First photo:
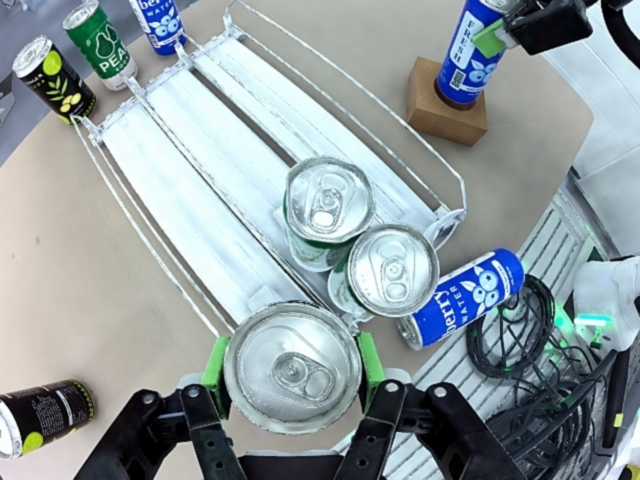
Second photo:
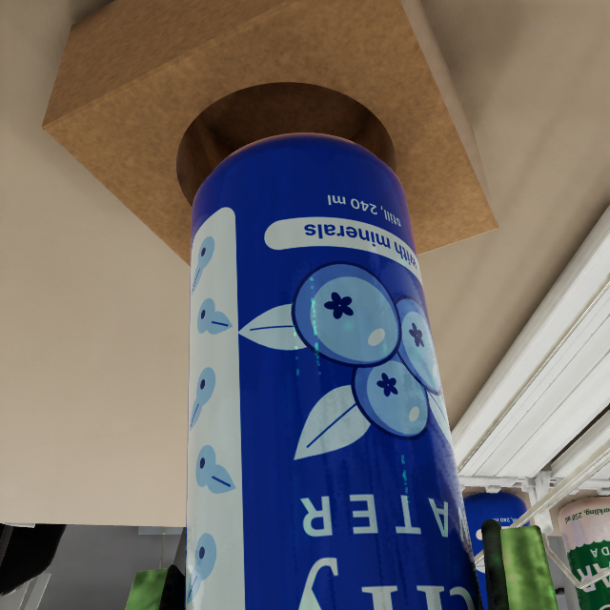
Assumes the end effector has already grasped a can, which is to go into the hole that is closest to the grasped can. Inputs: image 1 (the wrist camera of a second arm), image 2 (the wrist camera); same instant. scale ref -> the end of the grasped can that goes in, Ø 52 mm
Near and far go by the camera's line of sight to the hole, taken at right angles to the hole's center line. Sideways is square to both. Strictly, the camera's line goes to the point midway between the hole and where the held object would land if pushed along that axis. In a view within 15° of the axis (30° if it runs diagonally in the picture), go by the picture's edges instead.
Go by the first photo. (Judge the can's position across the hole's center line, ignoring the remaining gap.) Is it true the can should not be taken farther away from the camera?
No
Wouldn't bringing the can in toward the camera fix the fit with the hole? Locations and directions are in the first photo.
No
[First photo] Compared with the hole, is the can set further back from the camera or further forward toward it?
Further forward
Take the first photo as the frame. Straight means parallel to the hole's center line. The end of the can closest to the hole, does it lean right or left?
It leans right.
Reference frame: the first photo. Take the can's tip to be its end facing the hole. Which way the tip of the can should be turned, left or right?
It should be turned to the left.
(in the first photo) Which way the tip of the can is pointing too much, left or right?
It points too much to the right.
